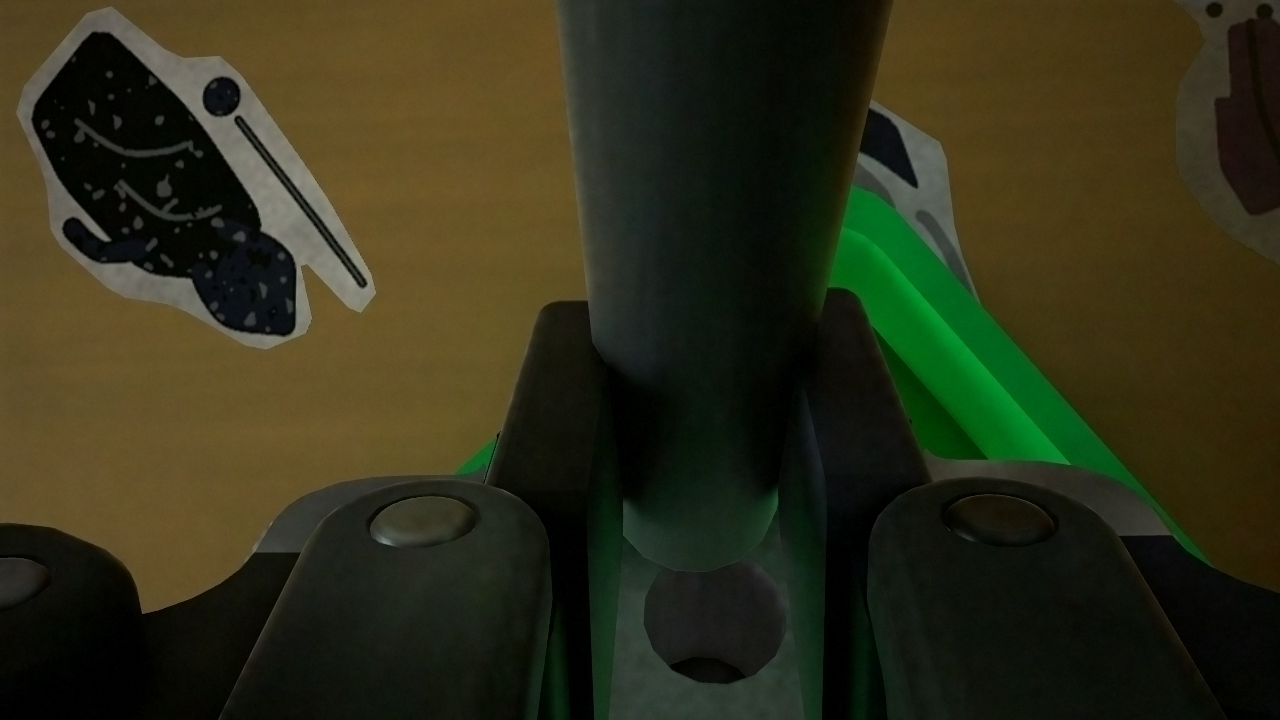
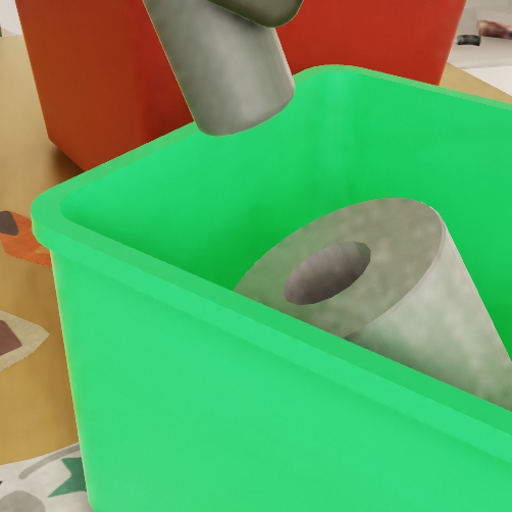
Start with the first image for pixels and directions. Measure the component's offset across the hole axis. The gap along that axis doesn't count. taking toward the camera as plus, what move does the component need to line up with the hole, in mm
-2 mm
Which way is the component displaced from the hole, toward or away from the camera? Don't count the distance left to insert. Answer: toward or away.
toward
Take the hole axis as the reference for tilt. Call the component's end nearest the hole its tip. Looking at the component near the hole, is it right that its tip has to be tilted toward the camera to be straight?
Yes
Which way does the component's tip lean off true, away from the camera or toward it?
Away
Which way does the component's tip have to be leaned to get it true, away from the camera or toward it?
Toward
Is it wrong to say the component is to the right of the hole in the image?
Yes
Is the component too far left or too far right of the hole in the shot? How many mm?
Left, 3 mm
